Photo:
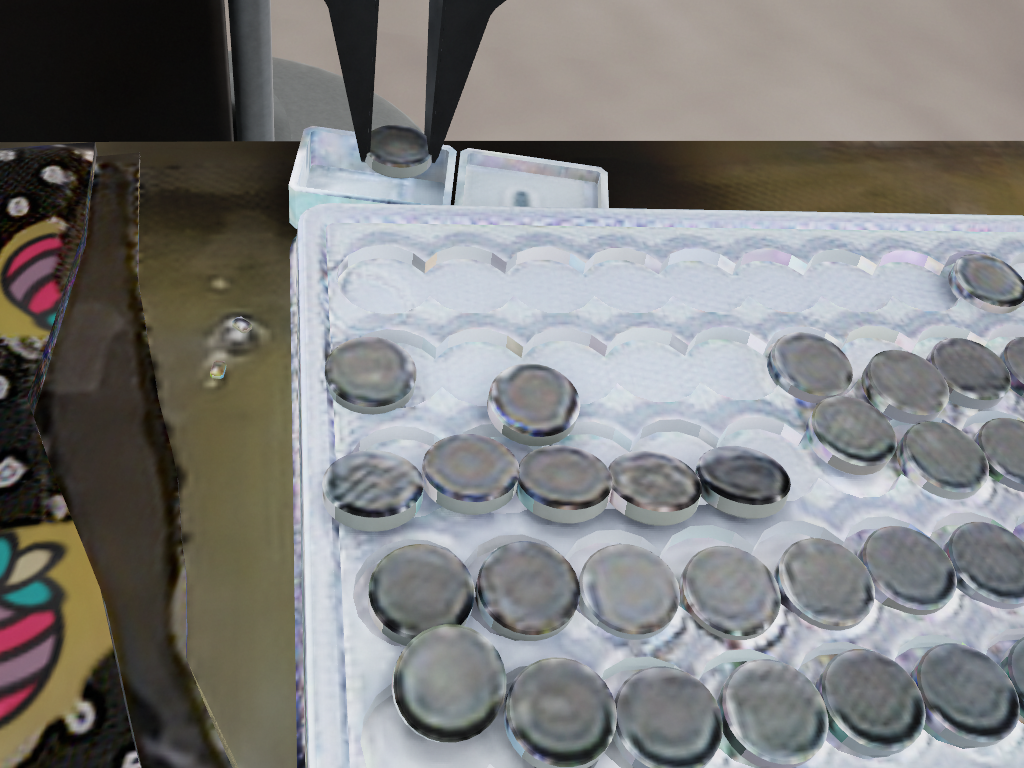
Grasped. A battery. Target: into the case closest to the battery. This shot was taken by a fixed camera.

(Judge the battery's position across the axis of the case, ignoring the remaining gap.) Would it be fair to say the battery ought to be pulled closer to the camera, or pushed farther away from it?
pushed

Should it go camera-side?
No.

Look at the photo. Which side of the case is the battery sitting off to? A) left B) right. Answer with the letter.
B

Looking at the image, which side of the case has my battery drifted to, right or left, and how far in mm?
Right, 3.6 mm

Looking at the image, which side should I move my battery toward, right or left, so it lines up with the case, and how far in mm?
Left, 3.6 mm

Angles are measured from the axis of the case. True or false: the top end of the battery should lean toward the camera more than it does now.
True

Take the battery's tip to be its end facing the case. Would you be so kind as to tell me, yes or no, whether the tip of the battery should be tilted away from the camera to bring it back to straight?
Yes
